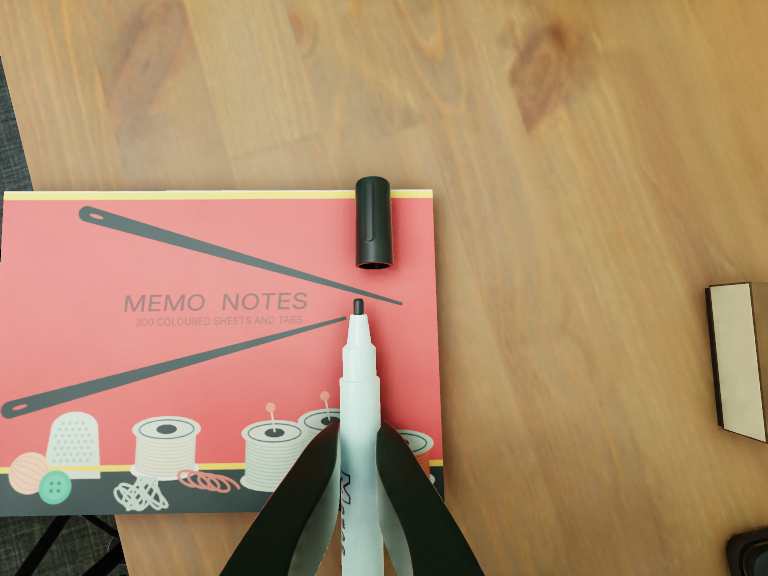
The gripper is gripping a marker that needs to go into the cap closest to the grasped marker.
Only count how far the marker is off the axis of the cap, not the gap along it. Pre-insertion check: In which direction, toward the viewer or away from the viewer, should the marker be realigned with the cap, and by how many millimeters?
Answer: Away from the viewer, 8.1 mm
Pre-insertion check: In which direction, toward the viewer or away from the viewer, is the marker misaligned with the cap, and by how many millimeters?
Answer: Toward the viewer, 8.1 mm
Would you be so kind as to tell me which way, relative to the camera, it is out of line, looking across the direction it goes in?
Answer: Toward the camera
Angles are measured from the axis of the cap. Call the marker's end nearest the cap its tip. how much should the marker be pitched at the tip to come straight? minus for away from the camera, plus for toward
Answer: -5.9°
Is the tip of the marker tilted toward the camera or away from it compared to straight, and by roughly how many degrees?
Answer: Toward the camera, 5.9°
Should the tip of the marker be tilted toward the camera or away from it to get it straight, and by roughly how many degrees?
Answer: Away from the camera, 5.9°
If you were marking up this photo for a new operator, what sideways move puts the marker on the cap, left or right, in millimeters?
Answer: Right, 6.2 mm
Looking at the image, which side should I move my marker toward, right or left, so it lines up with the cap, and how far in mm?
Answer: Right, 6.2 mm
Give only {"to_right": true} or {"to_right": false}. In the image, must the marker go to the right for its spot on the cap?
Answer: {"to_right": true}
